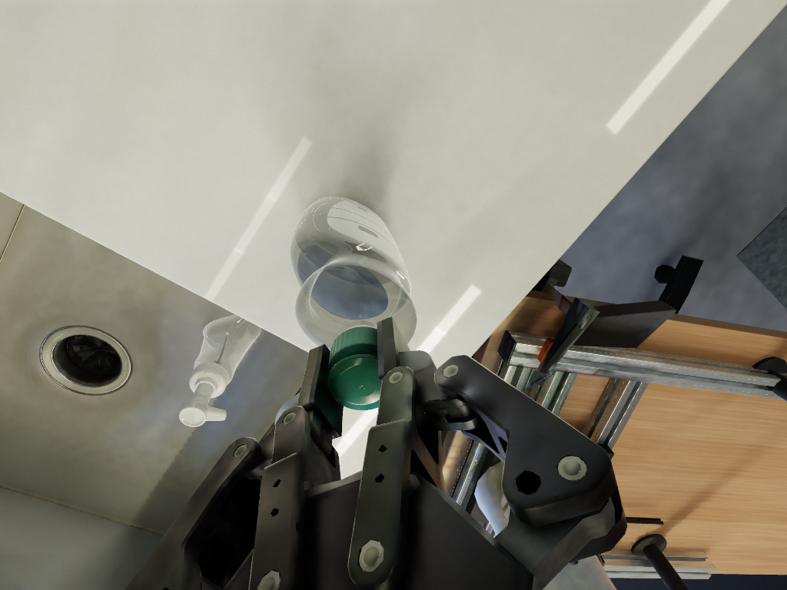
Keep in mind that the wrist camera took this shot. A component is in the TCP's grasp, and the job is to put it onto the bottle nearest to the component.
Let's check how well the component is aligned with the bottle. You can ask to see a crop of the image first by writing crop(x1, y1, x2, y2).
crop(290, 300, 430, 440)
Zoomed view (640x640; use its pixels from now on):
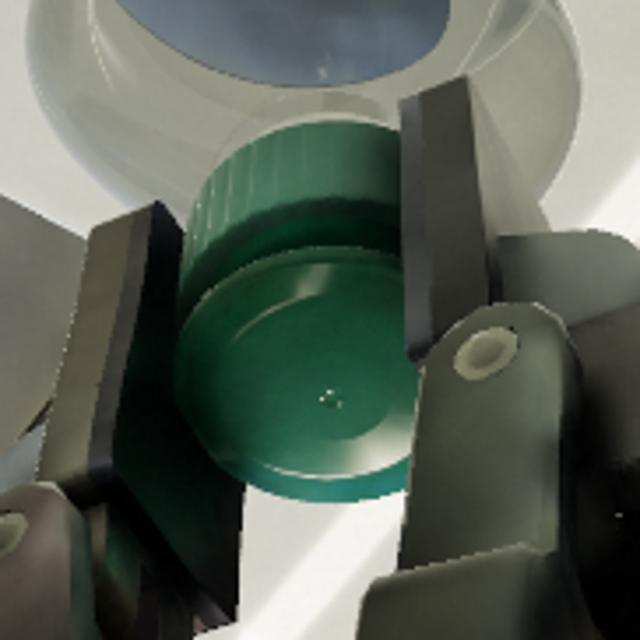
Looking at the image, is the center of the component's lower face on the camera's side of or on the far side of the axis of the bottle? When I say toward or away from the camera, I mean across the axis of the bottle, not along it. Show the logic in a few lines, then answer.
Leading end at (337, 246), bottle at (325, 189)
Gap along the axis ≈ 14.3 mm
Pushed straight on, it lands at (328, 172)
Its miss has a component of 16.5 px towards the camera
Scale that way ≈ 8.2 px/mm
Offset = 16.5 / 8.2 = 2.0 mm
Answer: camera's side
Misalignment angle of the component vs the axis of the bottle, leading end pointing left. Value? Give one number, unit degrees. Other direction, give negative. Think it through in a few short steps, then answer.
Leading end at (337, 246)
20 mm back along its center line: (333, 382)
If it were straight, that would be at (351, 369)
The difference has a component of 19.9 px left
At about 11.35 px/mm, that's 19.9 / 11.35 = 1.8 mm
Its tail end leans asin(1.8 / 20) = 5° that way, so its leading end points right
Answer: -5
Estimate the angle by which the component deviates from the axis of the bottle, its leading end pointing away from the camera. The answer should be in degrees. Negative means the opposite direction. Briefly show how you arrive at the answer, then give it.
If it were straight, the component would be seen about 33° from end-on
It's seen about 37° from end-on
Its tail end leans 37 - 33 = 4° away from the camera, so its leading end points towards the camera
Answer: -4
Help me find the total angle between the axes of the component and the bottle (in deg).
6
